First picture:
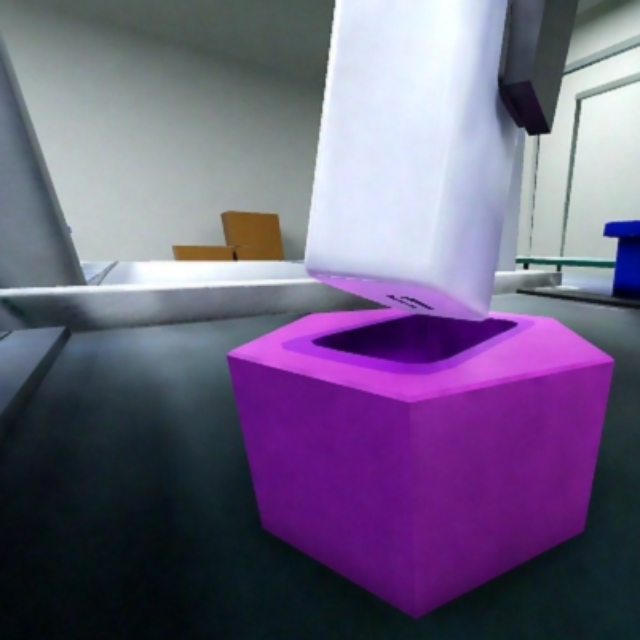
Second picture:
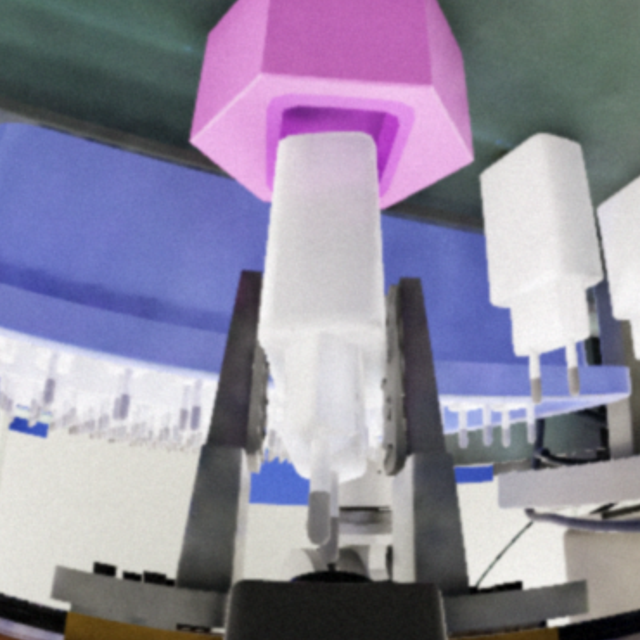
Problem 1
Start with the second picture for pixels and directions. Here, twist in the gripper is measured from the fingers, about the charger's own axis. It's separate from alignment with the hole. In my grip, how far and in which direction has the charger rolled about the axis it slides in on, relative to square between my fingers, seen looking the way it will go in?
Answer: 8° counterclockwise

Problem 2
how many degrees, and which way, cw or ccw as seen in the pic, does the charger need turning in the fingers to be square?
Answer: 8° cw

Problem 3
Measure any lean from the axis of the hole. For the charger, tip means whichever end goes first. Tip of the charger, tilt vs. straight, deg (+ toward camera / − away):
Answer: -18°

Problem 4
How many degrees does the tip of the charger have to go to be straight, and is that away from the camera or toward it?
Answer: 18°, toward the camera

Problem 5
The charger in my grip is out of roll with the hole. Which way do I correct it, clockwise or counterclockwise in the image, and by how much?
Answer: Clockwise, by 11°.

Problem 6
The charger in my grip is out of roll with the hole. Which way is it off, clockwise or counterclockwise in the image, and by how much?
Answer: Counterclockwise, by 11°.

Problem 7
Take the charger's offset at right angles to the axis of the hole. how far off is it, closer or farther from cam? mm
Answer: farther, 5.7 mm

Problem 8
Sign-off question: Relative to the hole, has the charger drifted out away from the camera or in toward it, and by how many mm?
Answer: Out away from the camera, 5.7 mm
